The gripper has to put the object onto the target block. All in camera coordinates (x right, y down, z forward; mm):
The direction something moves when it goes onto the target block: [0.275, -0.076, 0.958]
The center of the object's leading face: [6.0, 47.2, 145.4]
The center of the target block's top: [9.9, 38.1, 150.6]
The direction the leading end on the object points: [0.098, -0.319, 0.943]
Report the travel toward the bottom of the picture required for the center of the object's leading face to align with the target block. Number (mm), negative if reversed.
-8.7
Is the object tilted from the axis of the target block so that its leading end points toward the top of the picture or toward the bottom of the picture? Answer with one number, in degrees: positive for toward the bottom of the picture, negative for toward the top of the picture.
-14
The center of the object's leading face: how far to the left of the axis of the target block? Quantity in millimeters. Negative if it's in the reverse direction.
2.1
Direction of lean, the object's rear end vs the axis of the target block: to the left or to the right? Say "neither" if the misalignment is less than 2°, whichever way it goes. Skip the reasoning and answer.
Right
